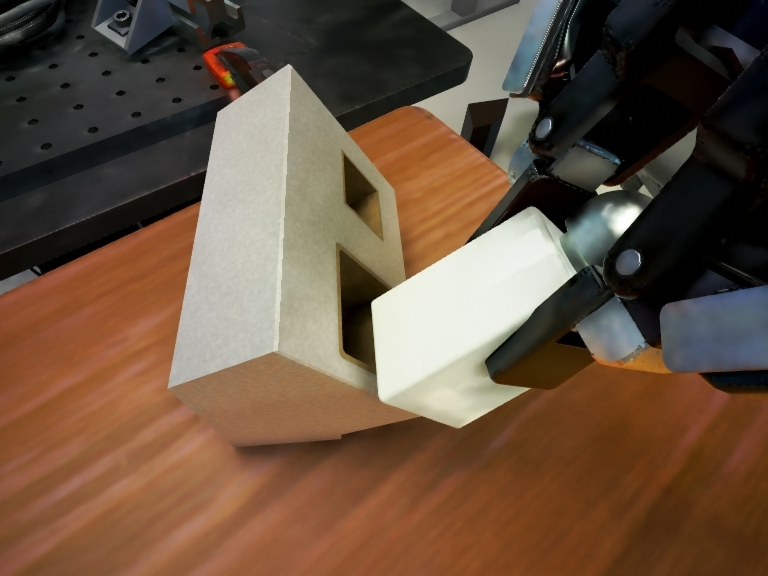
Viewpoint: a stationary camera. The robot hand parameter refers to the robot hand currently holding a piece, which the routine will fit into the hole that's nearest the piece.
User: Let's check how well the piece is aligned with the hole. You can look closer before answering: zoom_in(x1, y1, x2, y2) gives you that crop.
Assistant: zoom_in(250, 80, 700, 530)
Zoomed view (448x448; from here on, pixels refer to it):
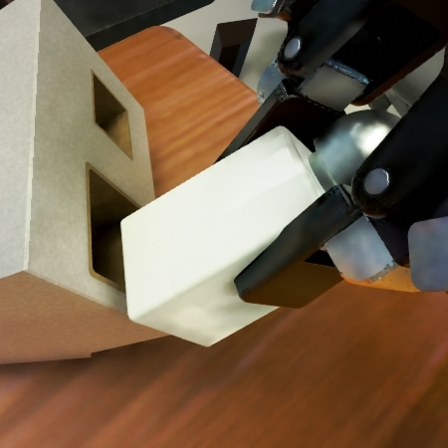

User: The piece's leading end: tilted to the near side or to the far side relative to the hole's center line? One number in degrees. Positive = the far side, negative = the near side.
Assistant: 11

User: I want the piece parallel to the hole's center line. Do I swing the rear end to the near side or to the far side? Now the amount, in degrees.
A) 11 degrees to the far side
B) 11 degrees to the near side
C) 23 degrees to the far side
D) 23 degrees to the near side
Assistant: A

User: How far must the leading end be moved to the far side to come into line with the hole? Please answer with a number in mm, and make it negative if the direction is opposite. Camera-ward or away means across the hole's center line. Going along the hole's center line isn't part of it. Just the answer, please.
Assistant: 0.8

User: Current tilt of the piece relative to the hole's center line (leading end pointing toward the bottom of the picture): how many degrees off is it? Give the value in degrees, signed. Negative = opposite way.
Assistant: 12

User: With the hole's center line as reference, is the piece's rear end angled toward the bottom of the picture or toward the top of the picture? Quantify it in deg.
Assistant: up, 12 degrees

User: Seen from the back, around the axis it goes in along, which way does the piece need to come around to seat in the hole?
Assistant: Counterclockwise

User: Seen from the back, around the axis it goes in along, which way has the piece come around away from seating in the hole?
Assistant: Clockwise

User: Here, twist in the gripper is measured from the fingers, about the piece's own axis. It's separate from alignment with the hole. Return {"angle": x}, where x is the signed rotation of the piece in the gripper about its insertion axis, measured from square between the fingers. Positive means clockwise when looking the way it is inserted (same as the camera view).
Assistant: {"angle": 2}

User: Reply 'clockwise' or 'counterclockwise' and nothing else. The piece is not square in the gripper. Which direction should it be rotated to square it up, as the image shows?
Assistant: counterclockwise
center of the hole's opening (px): x=121, y=236
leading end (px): x=162, y=283
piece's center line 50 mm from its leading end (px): x=302, y=202
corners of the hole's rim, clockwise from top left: x=88, y=167, x=143, y=212, x=152, y=302, x=92, y=270
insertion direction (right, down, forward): [-0.86, 0.32, 0.39]
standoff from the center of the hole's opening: 9.3 mm
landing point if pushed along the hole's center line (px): x=137, y=290
